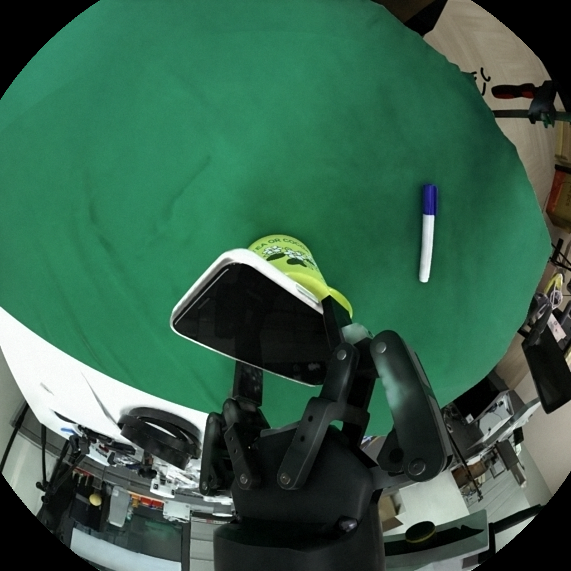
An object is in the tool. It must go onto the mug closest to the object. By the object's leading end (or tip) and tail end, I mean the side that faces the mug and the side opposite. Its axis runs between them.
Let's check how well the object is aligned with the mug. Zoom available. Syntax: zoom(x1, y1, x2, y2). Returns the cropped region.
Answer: zoom(120, 130, 410, 420)
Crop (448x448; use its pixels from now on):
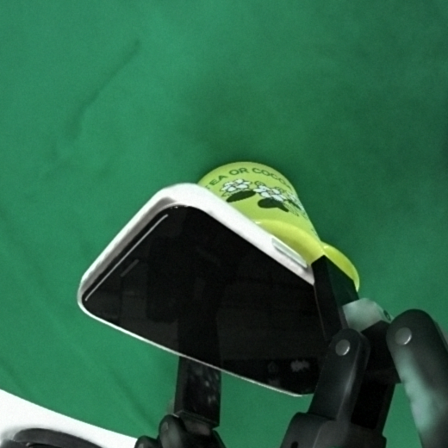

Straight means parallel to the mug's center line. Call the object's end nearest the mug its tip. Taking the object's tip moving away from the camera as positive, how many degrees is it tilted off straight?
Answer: -15°

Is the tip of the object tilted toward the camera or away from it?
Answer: toward

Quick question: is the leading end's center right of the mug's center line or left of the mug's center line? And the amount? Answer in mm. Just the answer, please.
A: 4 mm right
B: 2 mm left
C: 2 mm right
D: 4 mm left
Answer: D

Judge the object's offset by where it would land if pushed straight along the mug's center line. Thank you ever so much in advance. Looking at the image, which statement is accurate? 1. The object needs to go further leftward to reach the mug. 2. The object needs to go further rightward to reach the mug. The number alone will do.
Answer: 2

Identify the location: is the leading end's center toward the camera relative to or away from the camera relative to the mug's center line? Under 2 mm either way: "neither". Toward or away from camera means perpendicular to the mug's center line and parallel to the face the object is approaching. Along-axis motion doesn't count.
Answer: Toward

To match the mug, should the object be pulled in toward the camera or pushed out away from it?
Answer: Pushed out

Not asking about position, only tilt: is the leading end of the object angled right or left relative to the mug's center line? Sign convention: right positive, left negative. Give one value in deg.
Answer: 2

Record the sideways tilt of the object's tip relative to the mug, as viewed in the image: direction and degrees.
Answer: Right, 2°
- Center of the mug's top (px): (255, 294)
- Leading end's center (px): (248, 308)
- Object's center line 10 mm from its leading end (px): (250, 327)
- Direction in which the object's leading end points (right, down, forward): [-0.08, -0.68, 0.72]
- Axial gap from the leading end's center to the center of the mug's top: 28 mm
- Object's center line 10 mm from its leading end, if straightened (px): (250, 323)
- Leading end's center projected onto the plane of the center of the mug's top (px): (243, 272)
